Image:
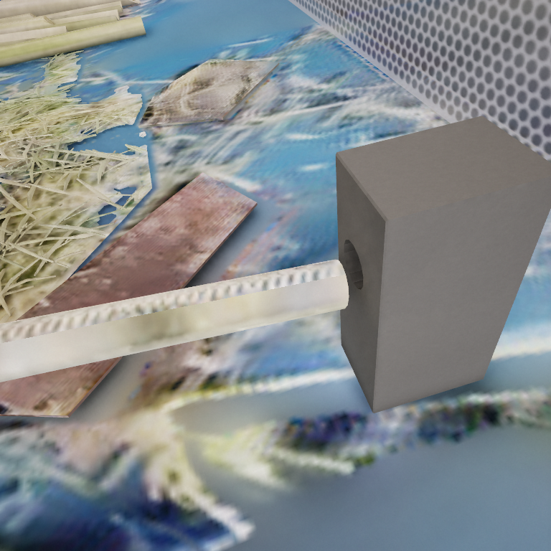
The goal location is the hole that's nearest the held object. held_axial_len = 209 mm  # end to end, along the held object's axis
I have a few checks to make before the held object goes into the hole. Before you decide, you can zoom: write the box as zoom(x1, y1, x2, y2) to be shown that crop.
zoom(140, 110, 420, 390)
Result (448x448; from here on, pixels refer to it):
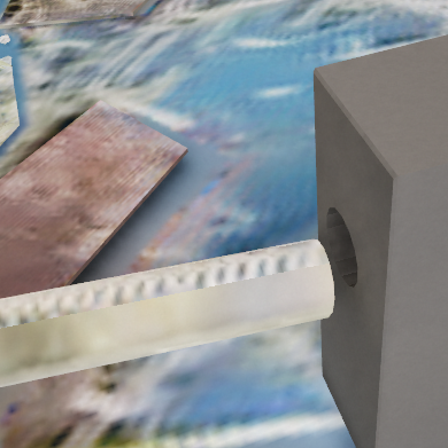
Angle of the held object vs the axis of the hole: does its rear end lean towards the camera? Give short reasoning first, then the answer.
If it were straight, the held object would be seen about 77° from end-on
It's seen about 72° from end-on
Its rear end leans 77 - 72 = 5° towards the camera, so its leading end points away from the camera
So: Yes
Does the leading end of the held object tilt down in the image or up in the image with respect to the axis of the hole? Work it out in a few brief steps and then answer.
Leading end at (321, 277)
50 mm back along its center line: (101, 321)
If it were straight, that would be at (106, 338)
The difference has a component of 17.1 px up in the image
At about 4.6 px/mm, that's 17.1 / 4.6 = 3.7 mm
Its rear end leans asin(3.7 / 50) = 4° that way, so its leading end points down in the image
So: Down
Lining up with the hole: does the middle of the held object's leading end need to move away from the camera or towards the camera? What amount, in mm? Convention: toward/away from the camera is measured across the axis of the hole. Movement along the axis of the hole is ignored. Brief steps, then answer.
Leading end at (321, 277), hole at (341, 247)
Gap along the axis ≈ 7.2 mm
Pushed straight in, it lands at (351, 269)
Its miss has a component of 3.0 px towards the camera
Scale that way ≈ 1.2 px/mm
Offset = 3.0 / 1.2 = 2.5 mm
So: 2.5 mm away
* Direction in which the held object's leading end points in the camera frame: [0.97, -0.19, 0.18]
